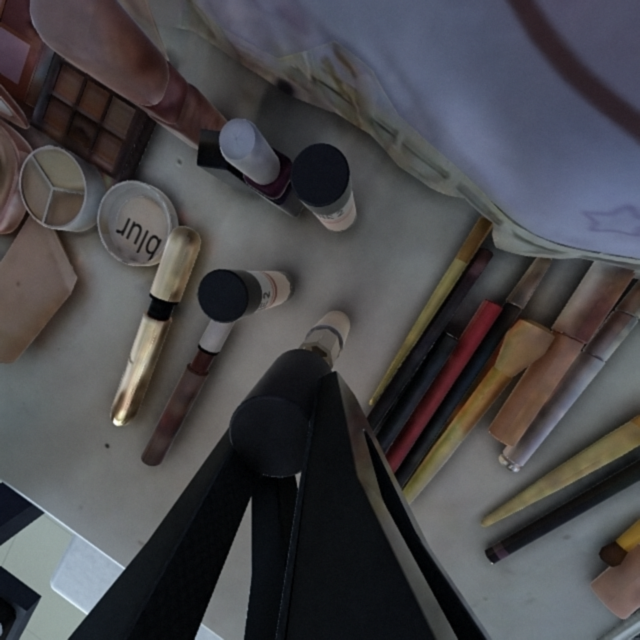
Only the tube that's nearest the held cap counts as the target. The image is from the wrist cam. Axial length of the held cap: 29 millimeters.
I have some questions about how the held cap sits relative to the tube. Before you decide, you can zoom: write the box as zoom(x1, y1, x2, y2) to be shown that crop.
zoom(210, 320, 360, 470)
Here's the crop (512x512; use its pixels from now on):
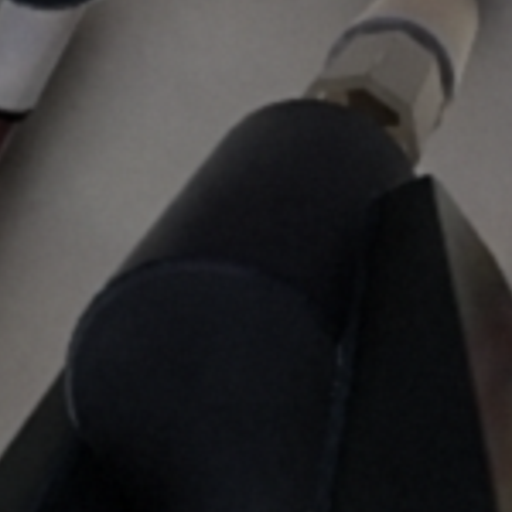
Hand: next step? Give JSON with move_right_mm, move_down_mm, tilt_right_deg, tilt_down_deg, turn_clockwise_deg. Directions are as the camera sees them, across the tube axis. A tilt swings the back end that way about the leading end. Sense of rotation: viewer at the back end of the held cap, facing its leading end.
{"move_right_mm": 0.1, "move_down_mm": -0.1, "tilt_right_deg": 0, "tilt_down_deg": -5, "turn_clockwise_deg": 0}
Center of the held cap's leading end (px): [313, 200]
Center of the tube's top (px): [350, 141]
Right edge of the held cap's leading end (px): [423, 205]
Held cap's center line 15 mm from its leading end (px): [270, 287]
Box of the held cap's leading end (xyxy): [208, 95, 422, 299]
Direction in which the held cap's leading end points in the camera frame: [0.15, -0.23, 0.96]
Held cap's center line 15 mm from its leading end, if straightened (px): [268, 271]
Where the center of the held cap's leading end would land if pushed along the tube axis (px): [349, 143]
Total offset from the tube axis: 0.1 mm
